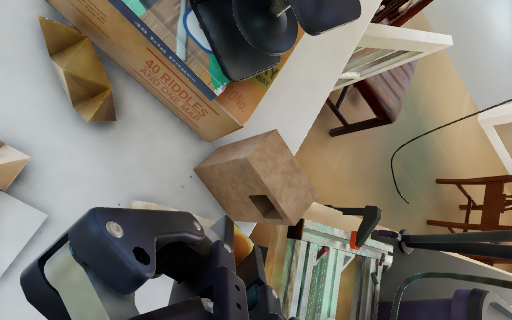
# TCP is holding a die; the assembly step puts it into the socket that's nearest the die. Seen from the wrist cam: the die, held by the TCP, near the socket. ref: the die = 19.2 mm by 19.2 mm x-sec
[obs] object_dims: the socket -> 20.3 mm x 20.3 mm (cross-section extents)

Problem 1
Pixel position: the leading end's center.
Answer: (243, 232)
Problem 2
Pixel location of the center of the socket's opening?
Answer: (265, 207)
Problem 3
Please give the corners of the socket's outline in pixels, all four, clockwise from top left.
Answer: (247, 195), (266, 194), (283, 219), (264, 218)
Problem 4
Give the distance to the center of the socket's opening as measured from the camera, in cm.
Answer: 20.2 cm
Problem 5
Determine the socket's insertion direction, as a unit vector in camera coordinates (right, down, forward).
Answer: [0.61, -0.60, 0.52]
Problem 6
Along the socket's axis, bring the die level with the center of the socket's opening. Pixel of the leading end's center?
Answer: (267, 204)
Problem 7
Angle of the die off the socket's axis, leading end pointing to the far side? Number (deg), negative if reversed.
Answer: -22.8
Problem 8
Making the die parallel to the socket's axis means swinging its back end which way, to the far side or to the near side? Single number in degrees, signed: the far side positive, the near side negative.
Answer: -22.8
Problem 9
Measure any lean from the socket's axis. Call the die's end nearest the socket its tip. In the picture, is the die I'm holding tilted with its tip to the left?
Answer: No
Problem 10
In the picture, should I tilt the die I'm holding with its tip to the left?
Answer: Yes
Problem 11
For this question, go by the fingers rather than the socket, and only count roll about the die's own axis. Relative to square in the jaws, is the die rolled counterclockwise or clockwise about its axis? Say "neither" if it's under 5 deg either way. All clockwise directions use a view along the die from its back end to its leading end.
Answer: neither
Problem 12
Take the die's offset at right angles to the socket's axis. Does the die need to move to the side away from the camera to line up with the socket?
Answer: Yes
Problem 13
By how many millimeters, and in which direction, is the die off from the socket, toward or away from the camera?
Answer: 5.3 mm toward the camera
